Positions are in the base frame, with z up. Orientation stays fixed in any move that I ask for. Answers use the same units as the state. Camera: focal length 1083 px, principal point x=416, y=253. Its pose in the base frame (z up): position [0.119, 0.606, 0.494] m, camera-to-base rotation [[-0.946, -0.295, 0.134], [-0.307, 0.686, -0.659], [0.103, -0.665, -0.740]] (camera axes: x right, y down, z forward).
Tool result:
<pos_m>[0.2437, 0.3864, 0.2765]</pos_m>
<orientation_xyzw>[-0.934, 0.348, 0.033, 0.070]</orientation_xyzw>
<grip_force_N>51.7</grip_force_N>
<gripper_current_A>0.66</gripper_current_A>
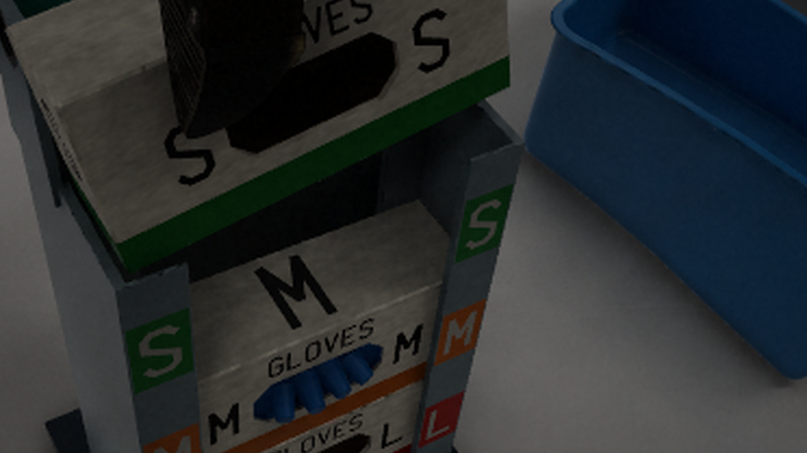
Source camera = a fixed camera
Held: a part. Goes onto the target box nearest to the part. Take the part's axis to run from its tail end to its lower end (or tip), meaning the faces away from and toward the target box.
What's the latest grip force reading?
51.7 N
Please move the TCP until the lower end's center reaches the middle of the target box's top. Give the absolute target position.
[0.2436, 0.3871, 0.1993]
